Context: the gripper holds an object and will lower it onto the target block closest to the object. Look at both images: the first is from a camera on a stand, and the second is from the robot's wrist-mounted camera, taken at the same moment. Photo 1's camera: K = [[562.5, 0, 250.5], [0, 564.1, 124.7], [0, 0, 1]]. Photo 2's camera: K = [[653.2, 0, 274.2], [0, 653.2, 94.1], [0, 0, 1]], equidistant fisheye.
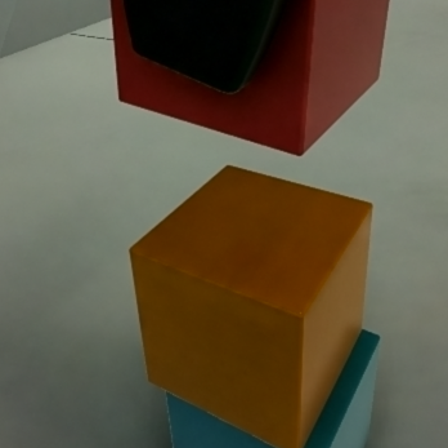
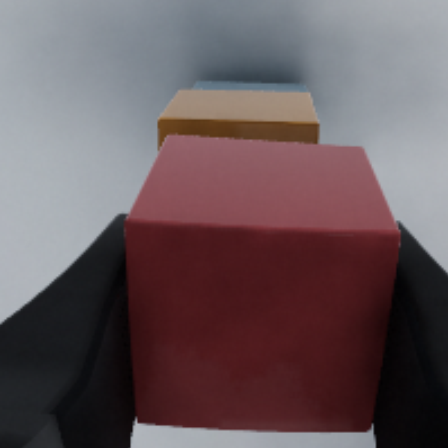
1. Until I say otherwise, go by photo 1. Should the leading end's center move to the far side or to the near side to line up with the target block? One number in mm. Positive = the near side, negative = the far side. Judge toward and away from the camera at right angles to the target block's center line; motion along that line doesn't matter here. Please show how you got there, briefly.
Photo 1: leading end at (256, 91), target block at (257, 224)
Photo 2: leading end at (261, 229), target block at (236, 197)
Let g be the gap along the axis, d the offset away from photo 1's camera, and s the offset to the right in photo 1
s ≈ 0.2 mm
In photo 1 it looks 27.3 mm out along the axis: 0.81 g + 0.59 d = 27.3
In photo 2 it looks 6.1 mm across the axis (right is positive): 0.82 d + 0.58 s = 6.1
Solving: g = 28.4 mm, d = 7.3 mm
Answer: 7.3
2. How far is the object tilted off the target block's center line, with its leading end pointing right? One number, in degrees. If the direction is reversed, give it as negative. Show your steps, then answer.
Leading end at (256, 91)
10 mm back along its center line: (257, 45)
If it were straight, that would be at (255, 45)
The difference has a component of 2.2 px right
At about 4.96 px/mm, that's 2.2 / 4.96 = 0.4 mm
Its rear end leans asin(0.4 / 10) = 2° that way, so its leading end points left
Answer: -2
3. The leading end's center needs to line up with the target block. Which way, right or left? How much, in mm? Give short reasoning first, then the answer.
Leading end at (256, 91), target block at (257, 224)
Gap along the axis ≈ 28.5 mm
Pushed straight on, it lands at (257, 205)
Its miss has a component of 0.7 px right
Scale that way ≈ 4.42 px/mm
Offset = 0.7 / 4.42 = 0.2 mm
Answer: left, 0.2 mm
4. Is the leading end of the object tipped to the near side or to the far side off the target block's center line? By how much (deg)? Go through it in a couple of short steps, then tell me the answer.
If it were straight, the object would be seen about 67° from end-on
It's seen about 66° from end-on
Its rear end leans 67 - 66 = 1° to the near side, so its leading end points to the far side
Answer: far side, 1 degree
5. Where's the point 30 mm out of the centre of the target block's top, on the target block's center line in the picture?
(255, 98)
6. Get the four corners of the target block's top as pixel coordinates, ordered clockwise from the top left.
(125, 248), (226, 162), (375, 202), (303, 316)
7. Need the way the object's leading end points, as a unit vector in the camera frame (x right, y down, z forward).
[-0.03, 0.89, 0.46]
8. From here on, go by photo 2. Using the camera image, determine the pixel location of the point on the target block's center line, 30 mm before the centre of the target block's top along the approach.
(230, 246)
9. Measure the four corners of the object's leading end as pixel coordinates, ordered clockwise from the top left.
(165, 133), (365, 142), (347, 312), (167, 304)
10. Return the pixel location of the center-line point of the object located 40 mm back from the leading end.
(258, 340)
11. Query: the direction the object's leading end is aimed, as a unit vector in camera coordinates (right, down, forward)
[-0.01, -0.24, 0.97]
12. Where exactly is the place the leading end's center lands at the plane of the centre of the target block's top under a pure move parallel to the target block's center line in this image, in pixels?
(262, 185)
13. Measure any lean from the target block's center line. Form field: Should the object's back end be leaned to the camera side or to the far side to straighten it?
The back end should be leaned 3° to the camera side.
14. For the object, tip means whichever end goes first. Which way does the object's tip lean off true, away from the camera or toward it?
Toward
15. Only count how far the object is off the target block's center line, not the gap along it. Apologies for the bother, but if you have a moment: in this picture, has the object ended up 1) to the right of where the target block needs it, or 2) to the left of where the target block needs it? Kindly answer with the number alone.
1
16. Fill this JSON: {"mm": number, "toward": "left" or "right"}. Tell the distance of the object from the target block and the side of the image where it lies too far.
{"mm": 6.3, "toward": "right"}
